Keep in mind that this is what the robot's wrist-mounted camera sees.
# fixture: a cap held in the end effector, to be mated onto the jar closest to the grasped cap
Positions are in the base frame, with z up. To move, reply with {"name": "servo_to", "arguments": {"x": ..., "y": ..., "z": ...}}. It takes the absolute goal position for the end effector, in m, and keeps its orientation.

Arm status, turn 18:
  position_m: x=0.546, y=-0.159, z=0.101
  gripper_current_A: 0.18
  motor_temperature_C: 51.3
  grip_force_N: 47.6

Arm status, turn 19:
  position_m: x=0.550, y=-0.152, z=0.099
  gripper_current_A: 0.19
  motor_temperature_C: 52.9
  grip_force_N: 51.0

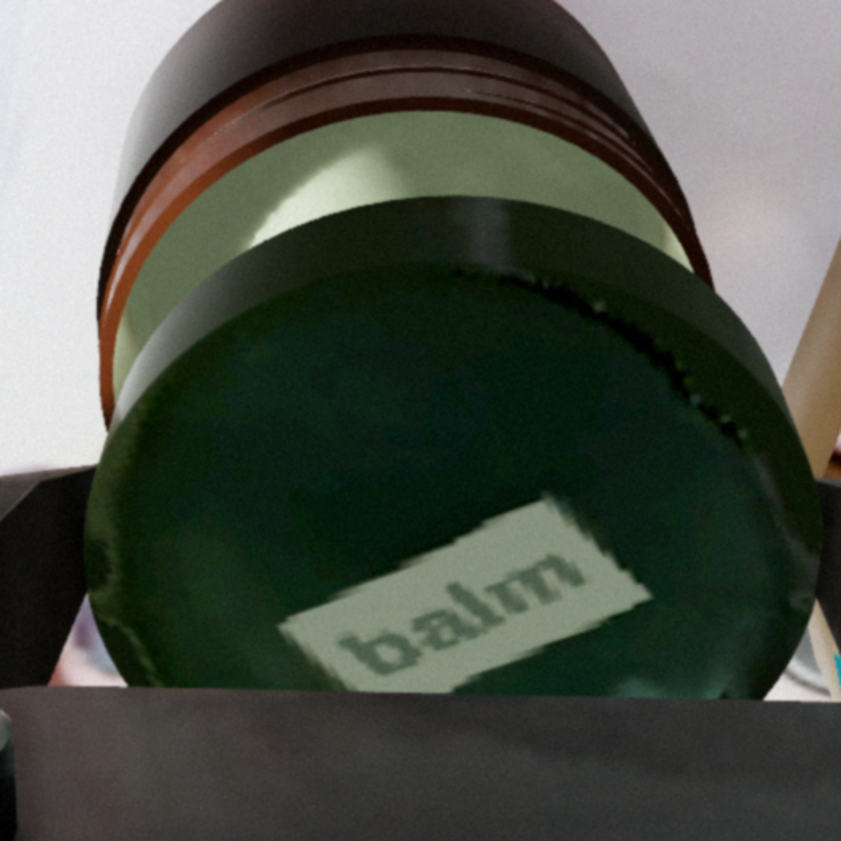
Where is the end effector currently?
x=0.550, y=-0.152, z=0.099

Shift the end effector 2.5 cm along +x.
{"name": "servo_to", "arguments": {"x": 0.575, "y": -0.152, "z": 0.099}}

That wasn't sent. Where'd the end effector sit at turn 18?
x=0.546, y=-0.159, z=0.101
